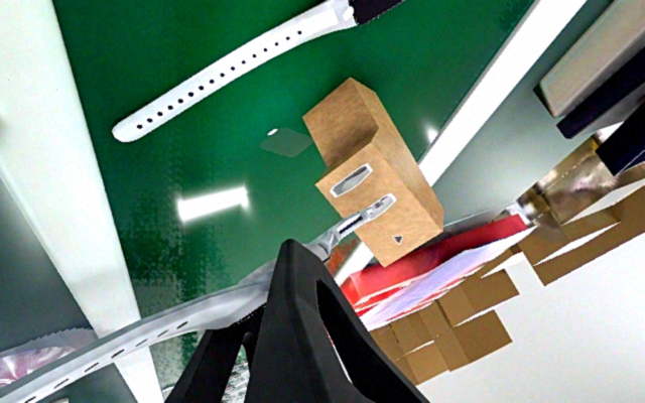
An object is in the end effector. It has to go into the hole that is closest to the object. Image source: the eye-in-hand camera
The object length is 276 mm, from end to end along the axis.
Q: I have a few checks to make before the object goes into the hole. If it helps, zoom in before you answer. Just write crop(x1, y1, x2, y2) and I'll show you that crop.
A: crop(290, 150, 440, 300)
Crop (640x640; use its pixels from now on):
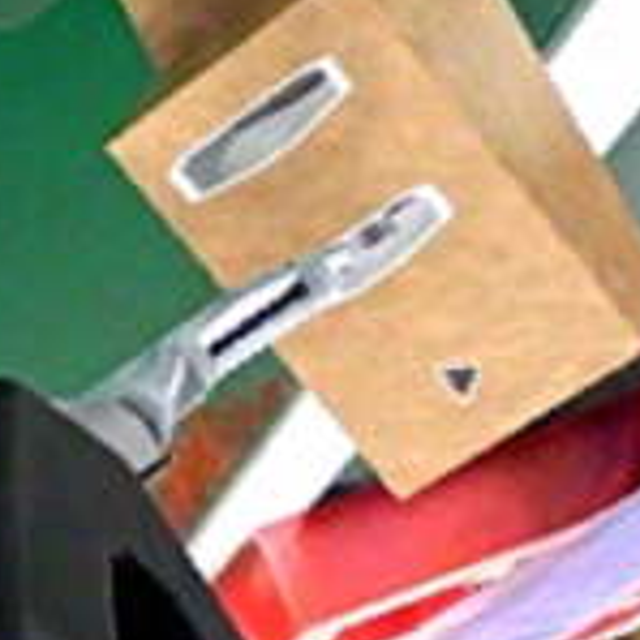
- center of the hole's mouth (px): (361, 257)
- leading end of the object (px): (332, 269)
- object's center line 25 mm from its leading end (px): (280, 299)
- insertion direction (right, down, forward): [0.24, -0.36, 0.90]
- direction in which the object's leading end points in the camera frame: [0.32, -0.12, 0.94]
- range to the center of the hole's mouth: 27.6 cm
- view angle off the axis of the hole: 24°
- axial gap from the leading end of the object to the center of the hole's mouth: 9.9 mm
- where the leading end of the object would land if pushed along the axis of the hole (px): (344, 240)
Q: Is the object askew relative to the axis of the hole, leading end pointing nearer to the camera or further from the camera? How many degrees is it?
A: further, 12°
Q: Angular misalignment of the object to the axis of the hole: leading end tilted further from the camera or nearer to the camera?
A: further
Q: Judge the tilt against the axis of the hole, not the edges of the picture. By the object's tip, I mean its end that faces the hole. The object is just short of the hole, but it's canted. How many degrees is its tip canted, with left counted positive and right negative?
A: -9°
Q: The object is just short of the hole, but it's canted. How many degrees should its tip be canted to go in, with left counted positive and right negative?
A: +9°
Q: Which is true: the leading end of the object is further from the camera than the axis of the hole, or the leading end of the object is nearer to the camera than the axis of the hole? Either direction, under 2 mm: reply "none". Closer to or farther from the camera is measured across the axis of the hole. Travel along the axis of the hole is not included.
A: none
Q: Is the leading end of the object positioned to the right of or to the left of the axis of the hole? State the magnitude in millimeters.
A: left, 2.9 mm
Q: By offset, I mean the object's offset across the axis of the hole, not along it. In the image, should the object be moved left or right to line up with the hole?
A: Right
